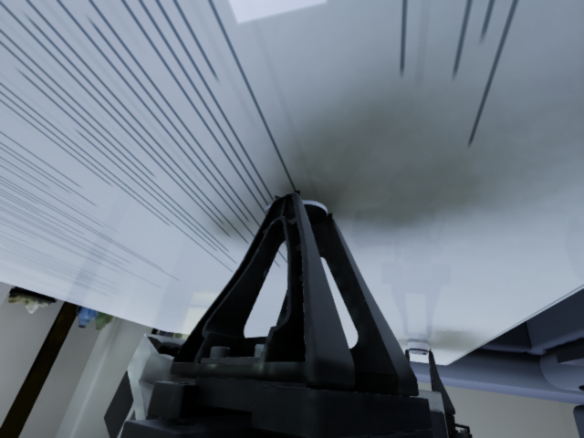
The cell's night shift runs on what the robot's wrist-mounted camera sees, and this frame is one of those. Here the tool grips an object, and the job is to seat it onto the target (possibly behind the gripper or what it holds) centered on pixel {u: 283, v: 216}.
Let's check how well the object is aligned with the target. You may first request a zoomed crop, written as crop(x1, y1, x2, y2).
crop(240, 100, 400, 260)
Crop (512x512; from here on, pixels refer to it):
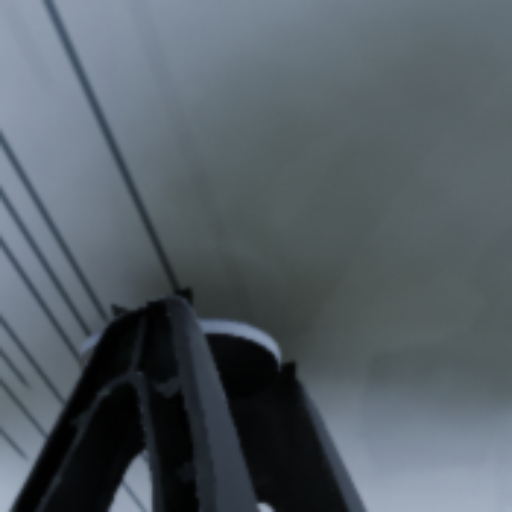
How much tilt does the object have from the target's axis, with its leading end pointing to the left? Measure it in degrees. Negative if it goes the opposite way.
6
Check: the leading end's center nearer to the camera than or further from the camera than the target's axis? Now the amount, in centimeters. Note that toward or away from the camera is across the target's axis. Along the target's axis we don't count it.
nearer, 1.16 cm
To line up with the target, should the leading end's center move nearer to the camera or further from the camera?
further
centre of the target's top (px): [140, 373]
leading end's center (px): [211, 350]
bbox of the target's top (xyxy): [77, 340, 203, 403]
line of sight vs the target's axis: 61°
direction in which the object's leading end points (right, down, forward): [0.03, -0.87, 0.49]
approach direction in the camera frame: [0.14, -0.87, 0.48]
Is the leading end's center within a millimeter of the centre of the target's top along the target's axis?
yes
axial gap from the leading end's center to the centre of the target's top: 0.09 cm
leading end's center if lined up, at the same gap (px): [139, 378]
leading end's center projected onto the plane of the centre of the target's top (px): [211, 345]
